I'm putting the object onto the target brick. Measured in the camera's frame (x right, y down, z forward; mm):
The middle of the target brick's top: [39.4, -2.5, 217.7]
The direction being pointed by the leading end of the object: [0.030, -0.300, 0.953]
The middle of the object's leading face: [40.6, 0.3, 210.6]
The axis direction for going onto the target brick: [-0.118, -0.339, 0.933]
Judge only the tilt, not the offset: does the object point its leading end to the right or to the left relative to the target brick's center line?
Right
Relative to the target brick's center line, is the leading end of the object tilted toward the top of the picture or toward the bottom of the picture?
Down
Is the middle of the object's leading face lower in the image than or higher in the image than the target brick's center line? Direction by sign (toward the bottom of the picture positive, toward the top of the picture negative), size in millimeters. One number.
+0.2
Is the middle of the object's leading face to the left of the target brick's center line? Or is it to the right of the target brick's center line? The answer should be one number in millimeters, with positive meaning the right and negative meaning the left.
+0.2
